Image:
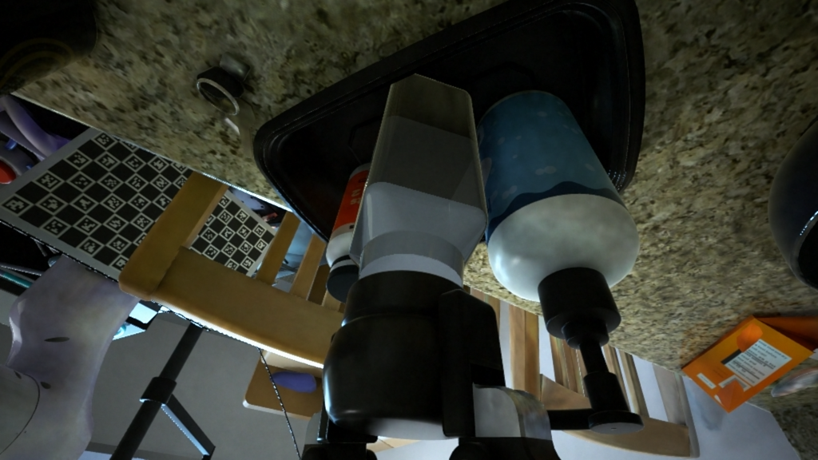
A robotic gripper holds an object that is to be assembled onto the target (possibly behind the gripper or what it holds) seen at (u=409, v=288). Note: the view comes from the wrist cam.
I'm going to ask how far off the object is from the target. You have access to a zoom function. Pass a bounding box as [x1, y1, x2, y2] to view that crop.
[250, 160, 550, 460]
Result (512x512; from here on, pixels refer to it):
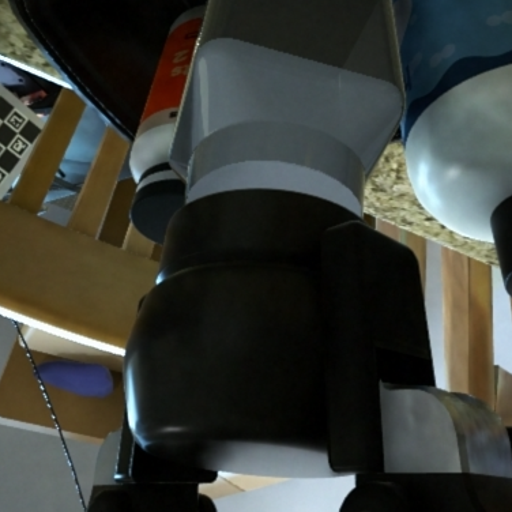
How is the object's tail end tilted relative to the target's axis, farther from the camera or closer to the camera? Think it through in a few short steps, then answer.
If it were straight, the object would be seen about 59° from end-on
It's seen about 63° from end-on
Its tail end leans 63 - 59 = 4° farther from the camera, so its leading end points closer to the camera
Answer: Farther
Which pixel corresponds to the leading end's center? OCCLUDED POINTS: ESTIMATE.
[272, 242]
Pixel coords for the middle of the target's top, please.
[272, 218]
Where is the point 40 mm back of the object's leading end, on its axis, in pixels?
[254, 445]
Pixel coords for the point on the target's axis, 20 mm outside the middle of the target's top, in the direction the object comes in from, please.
[265, 300]
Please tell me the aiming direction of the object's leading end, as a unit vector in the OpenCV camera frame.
[0.08, -0.77, 0.63]
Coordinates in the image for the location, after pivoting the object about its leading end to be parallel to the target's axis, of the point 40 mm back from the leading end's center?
[254, 442]
